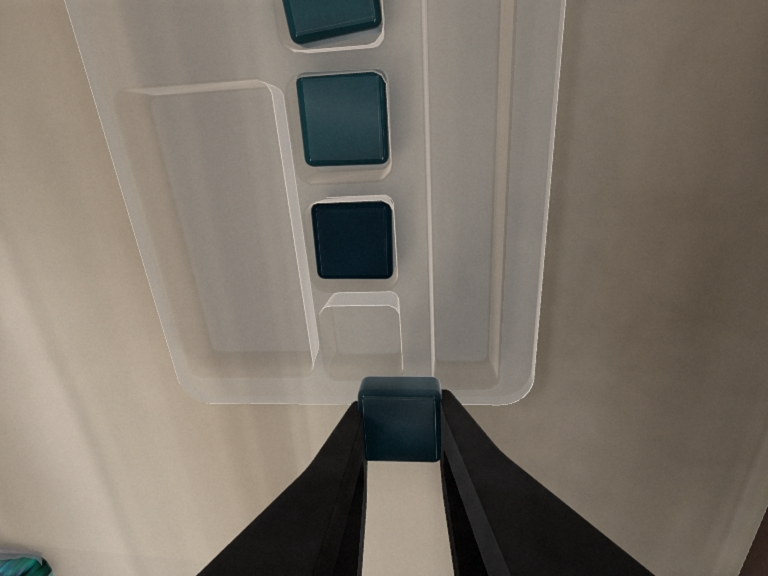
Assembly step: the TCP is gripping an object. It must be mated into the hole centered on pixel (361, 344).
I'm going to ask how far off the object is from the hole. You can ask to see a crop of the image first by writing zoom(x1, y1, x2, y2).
zoom(240, 230, 540, 530)
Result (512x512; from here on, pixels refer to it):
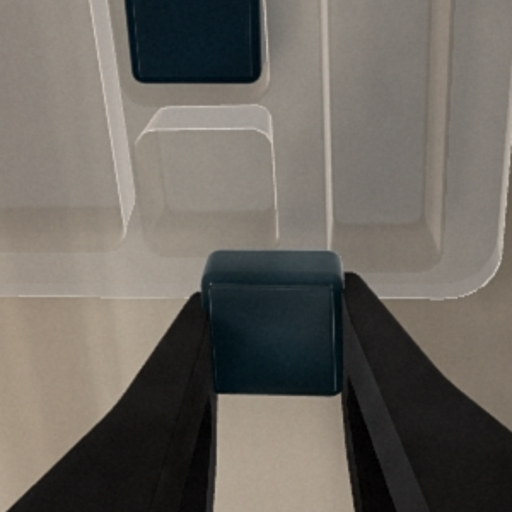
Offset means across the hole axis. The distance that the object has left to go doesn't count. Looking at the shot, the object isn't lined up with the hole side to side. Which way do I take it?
Left
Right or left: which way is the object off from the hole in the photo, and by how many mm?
Right, 13.6 mm
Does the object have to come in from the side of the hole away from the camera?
Yes
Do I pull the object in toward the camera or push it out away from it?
Pull it in toward the camera, 11.8 mm.
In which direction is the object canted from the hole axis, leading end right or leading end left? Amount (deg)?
1° right
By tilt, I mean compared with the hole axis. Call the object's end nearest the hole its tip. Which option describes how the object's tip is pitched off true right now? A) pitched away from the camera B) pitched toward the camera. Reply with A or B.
A
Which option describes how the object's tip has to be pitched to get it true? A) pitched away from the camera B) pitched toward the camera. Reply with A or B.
B
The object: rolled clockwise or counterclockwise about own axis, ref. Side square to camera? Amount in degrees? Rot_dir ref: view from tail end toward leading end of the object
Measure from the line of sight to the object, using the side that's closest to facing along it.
6° counterclockwise
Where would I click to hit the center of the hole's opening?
(206, 195)
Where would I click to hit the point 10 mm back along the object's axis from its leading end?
(272, 342)
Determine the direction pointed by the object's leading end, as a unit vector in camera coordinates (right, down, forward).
[0.09, -0.30, 0.95]
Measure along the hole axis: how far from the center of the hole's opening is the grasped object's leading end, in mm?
8.4 mm
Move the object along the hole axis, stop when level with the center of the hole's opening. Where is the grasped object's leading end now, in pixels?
(278, 270)
